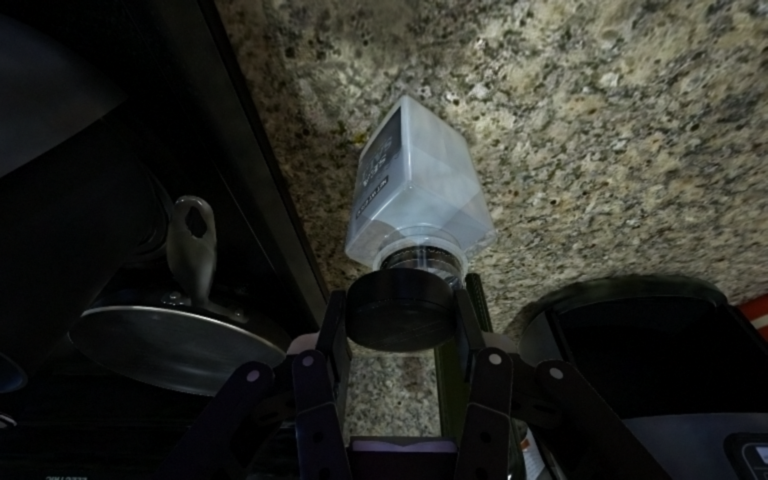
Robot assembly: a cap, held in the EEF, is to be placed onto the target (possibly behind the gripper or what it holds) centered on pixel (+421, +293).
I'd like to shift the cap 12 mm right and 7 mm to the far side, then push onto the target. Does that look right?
No. Swing the cap's tail end 3° to the near side, pivoting on its leading end. Then make that move, and push it straight on.
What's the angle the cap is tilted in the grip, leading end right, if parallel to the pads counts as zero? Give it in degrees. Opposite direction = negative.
0
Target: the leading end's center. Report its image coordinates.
(399, 297)
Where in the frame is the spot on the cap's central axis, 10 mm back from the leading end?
(400, 315)
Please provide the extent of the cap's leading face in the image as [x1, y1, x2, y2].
[347, 266, 452, 320]
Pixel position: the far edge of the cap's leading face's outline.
(401, 320)
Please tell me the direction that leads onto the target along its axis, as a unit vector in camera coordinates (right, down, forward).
[0.03, -0.72, 0.70]
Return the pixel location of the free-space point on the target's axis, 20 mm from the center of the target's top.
(423, 327)
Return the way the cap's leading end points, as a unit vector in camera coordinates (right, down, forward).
[0.02, -0.76, 0.65]
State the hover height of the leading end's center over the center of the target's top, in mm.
7
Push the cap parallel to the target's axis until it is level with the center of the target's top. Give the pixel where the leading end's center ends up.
(399, 286)
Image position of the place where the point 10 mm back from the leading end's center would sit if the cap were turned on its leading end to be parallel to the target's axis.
(399, 314)
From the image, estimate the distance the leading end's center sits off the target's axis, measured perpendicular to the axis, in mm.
14
